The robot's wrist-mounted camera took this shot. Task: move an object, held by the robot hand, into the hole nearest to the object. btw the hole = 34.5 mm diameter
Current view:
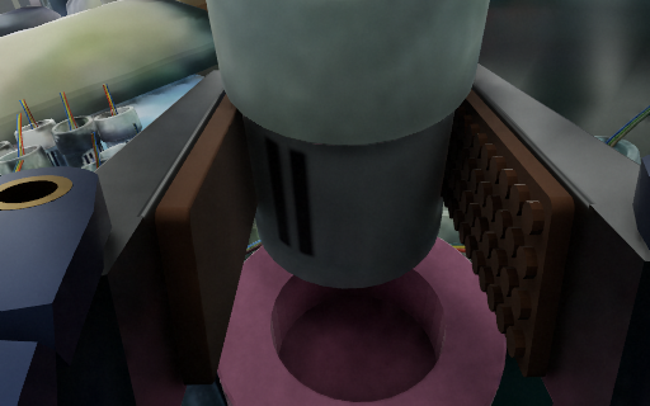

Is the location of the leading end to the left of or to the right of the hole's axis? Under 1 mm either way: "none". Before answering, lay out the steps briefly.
Leading end at (347, 214), hole at (357, 318)
Gap along the axis ≈ 19.7 mm
Pushed straight in, it lands at (347, 278)
Its miss has a component of 10.3 px to the left
Scale that way ≈ 4.91 px/mm
Offset = 10.3 / 4.91 = 2.1 mm
Answer: left

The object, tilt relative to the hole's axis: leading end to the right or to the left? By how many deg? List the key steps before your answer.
Leading end at (347, 214)
30 mm back along its center line: (347, 79)
If it were straight, that would be at (347, 75)
The difference has a component of 0.5 px to the left
At about 6.76 px/mm, that's 0.5 / 6.76 = 0.1 mm
Its back end leans asin(0.1 / 30) = 0° that way
Answer: 0 deg

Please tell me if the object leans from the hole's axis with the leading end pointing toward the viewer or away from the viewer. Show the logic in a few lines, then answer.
Leading end at (347, 214)
30 mm back along its center line: (347, 79)
If it were straight, that would be at (347, 75)
The difference has a component of 3.5 px toward the viewer
At about 3.78 px/mm, that's 3.5 / 3.78 = 0.9 mm
Its back end leans asin(0.9 / 30) = 2° that way, so its leading end points away from the viewer
Answer: away

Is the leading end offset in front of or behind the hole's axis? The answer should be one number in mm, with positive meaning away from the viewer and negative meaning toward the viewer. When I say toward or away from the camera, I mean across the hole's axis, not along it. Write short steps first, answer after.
Leading end at (347, 214), hole at (357, 318)
Gap along the axis ≈ 19.7 mm
Pushed straight in, it lands at (347, 278)
Its miss has a component of 39.7 px away from the viewer
Scale that way ≈ 4.06 px/mm
Offset = 39.7 / 4.06 = 9.8 mm
Answer: 9.8

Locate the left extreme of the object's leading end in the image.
(257, 213)

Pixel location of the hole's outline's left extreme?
(270, 317)

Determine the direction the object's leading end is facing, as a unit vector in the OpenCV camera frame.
[0.03, 0.68, 0.73]
